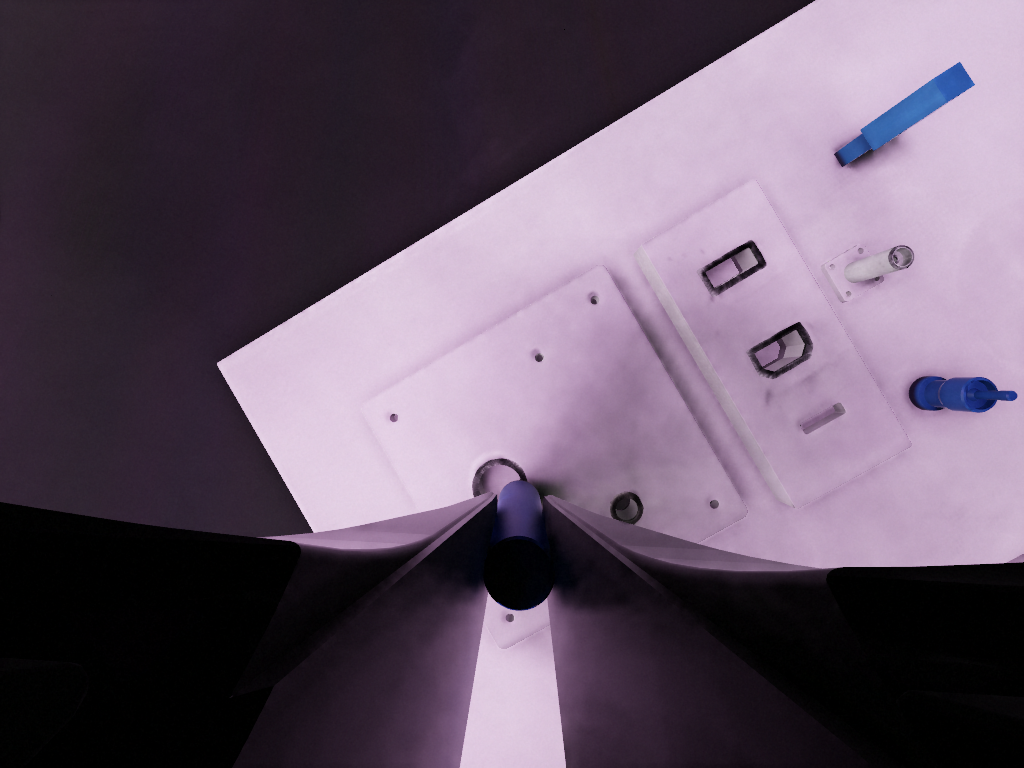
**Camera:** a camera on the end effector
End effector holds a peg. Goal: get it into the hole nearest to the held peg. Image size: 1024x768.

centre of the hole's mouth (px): (500, 486)
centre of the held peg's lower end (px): (519, 500)
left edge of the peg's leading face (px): (498, 498)
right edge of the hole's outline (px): (522, 488)
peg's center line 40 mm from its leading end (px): (519, 553)
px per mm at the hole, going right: 2.6
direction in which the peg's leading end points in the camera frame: [0.03, 0.06, 1.00]
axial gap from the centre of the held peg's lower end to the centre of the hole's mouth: 3 mm
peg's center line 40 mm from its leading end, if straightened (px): (518, 566)
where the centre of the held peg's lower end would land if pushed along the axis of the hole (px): (519, 497)
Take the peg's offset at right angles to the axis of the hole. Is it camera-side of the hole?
No.
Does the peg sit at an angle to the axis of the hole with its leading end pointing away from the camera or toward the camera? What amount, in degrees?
away, 4 deg
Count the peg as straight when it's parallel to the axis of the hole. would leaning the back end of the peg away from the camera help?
yes
